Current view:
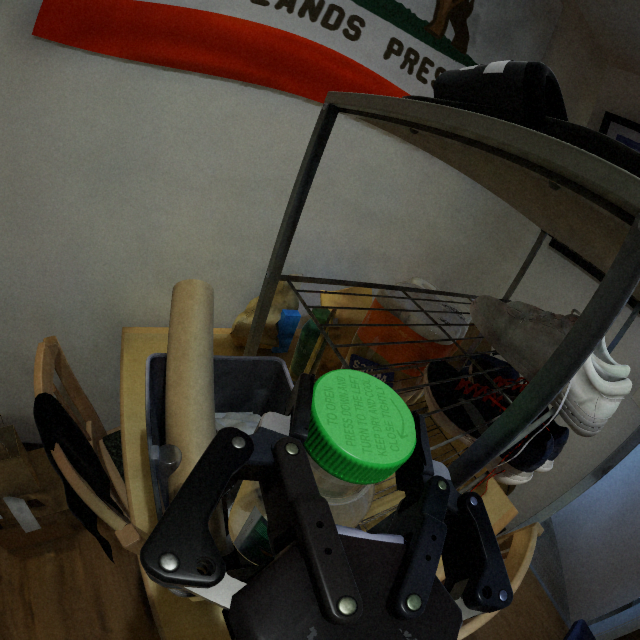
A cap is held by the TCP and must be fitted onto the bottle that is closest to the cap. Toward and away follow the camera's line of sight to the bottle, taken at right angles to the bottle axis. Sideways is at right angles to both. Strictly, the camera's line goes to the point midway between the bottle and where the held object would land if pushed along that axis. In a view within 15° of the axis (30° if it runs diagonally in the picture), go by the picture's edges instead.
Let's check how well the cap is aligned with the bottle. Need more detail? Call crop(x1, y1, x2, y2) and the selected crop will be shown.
crop(250, 330, 440, 520)
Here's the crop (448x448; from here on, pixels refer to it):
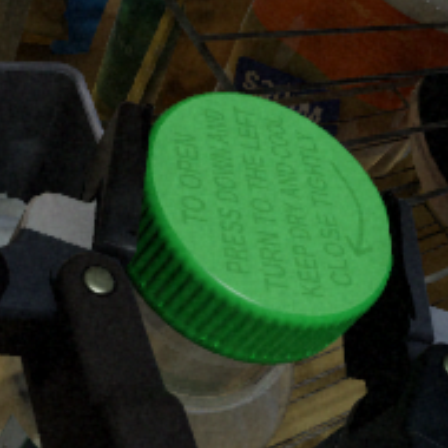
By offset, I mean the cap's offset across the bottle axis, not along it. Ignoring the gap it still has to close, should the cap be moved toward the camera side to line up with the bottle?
Yes
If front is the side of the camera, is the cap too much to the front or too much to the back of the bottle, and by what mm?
Too much to the back, 2.1 mm.
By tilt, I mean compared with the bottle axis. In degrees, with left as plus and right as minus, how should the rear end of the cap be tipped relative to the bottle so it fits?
+4°
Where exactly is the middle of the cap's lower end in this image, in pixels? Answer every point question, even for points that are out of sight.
[239, 240]
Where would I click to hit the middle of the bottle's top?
[217, 265]
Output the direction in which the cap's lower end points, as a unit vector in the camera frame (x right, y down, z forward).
[-0.40, 0.75, 0.52]
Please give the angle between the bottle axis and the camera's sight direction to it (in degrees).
42°
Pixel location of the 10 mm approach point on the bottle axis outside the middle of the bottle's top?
[235, 240]
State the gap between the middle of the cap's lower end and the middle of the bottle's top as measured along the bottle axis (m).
0.0083 m
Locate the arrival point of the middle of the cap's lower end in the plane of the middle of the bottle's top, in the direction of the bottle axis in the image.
[224, 261]
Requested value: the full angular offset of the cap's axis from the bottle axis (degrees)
4°
